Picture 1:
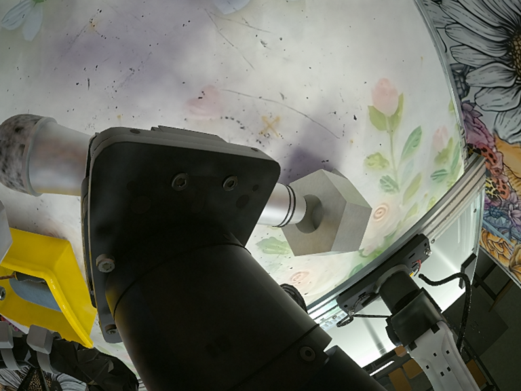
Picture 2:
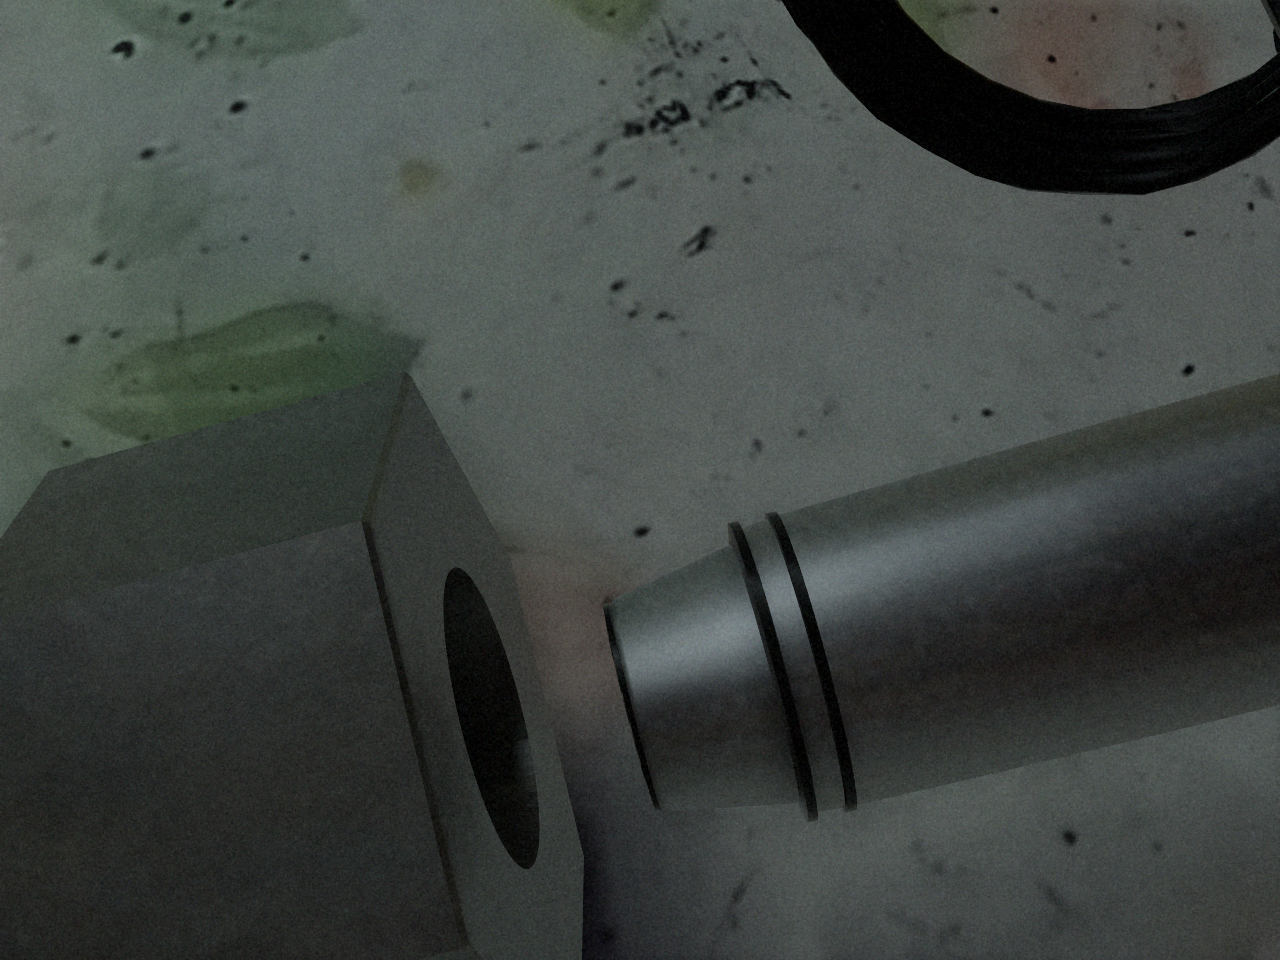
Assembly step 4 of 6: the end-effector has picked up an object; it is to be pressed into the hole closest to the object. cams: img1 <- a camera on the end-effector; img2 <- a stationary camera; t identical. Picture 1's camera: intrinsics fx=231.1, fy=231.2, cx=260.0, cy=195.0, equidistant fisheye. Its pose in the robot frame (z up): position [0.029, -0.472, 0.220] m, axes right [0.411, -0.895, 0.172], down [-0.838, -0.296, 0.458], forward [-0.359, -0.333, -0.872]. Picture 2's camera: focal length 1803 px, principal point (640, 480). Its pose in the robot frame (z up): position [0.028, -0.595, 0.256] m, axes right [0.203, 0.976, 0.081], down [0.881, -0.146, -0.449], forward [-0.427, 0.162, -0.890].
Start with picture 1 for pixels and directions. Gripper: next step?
Tilt the object's rear end 5.7° nearer to the camera, pivoting on its leading end. Move the object 2.6 mm toward the bottom of the picture and 2.2 mm further from the camera. Then slide it straight in.
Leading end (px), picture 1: (297, 209)
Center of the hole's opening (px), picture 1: (307, 213)
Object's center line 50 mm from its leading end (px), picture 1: (244, 198)
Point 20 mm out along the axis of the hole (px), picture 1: (291, 211)
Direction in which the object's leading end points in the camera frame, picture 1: [0.86, 0.18, 0.48]
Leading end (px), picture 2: (628, 707)
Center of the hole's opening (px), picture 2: (493, 716)
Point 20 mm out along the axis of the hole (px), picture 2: (661, 672)
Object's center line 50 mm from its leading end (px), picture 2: (1057, 595)
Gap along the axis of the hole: 15.5 mm
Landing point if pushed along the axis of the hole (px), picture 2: (496, 741)
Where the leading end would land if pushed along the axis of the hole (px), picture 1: (310, 211)
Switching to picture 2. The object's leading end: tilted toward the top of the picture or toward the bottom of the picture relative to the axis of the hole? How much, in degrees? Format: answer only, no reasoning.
Down, 0.2°
